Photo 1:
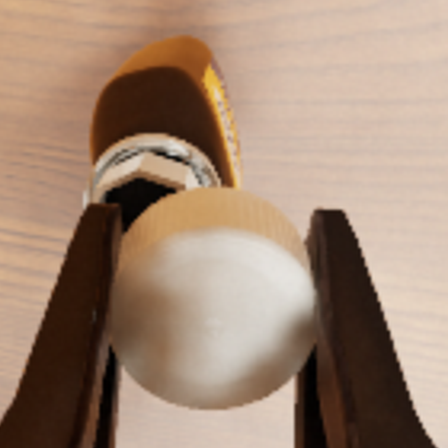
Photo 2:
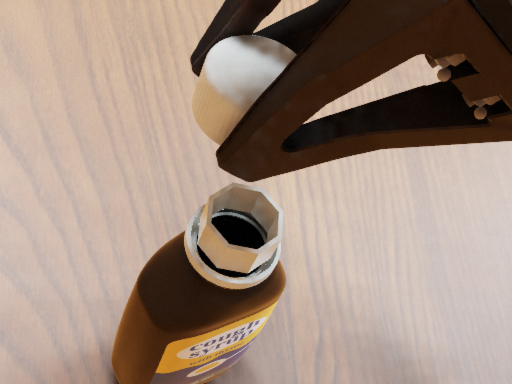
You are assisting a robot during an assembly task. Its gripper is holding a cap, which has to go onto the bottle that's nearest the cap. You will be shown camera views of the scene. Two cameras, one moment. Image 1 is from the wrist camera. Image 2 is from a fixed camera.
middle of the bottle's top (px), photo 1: (143, 228)
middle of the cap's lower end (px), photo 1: (212, 277)
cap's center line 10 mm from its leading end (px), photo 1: (212, 308)
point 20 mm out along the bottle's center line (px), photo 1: (128, 271)
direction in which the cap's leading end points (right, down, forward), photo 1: [0.10, -0.32, 0.94]
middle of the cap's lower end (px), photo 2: (245, 112)
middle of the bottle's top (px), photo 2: (245, 217)
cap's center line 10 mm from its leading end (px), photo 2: (254, 87)
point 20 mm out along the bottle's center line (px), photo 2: (264, 180)
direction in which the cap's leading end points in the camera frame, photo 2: [-0.25, 0.58, 0.77]
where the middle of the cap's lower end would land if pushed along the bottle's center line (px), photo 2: (218, 175)
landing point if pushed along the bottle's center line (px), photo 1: (220, 206)

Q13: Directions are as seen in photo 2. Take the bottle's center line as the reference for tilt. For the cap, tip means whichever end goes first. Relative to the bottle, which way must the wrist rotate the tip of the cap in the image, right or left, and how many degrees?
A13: Left, 2 degrees

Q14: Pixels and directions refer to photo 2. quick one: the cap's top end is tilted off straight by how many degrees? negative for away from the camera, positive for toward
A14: -3°

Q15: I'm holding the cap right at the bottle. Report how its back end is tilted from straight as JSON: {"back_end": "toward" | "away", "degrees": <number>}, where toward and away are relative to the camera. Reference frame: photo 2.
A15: {"back_end": "away", "degrees": 3}

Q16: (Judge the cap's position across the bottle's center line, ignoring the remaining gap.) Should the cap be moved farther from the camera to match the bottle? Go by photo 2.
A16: No

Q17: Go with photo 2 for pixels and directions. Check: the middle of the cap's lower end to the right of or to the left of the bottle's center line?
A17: left

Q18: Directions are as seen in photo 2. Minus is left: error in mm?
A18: -12.5 mm
